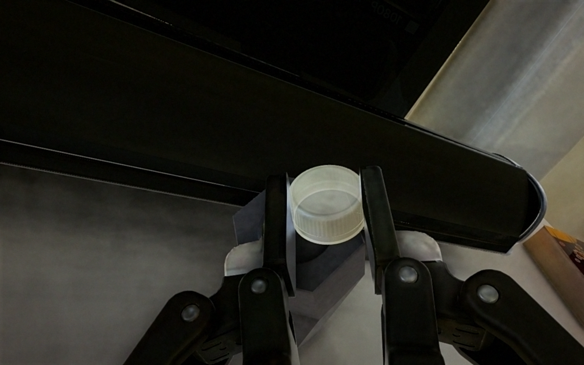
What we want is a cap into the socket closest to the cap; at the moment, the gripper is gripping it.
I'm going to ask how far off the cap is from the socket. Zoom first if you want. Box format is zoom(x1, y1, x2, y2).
zoom(210, 90, 450, 330)
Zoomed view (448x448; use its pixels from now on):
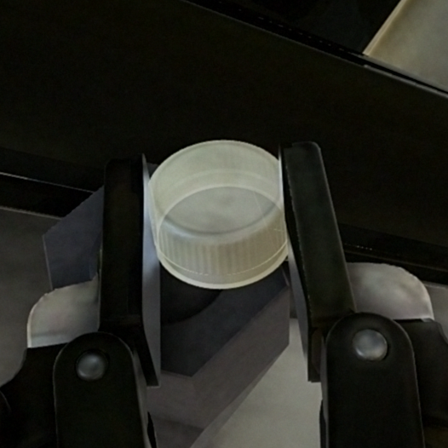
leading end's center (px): (222, 233)
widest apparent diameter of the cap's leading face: 140 px
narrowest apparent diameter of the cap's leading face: 104 px
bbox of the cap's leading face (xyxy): [153, 184, 293, 289]
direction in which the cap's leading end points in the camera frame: [0.14, 0.71, 0.69]
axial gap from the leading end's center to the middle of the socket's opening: 5.9 mm
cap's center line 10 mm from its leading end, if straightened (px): (219, 204)
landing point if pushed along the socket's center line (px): (224, 248)
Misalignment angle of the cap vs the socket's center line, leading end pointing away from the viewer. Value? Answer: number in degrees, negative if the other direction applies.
-10.2
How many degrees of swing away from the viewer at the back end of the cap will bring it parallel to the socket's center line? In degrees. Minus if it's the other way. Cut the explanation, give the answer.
-10.2
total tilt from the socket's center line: 10.2°
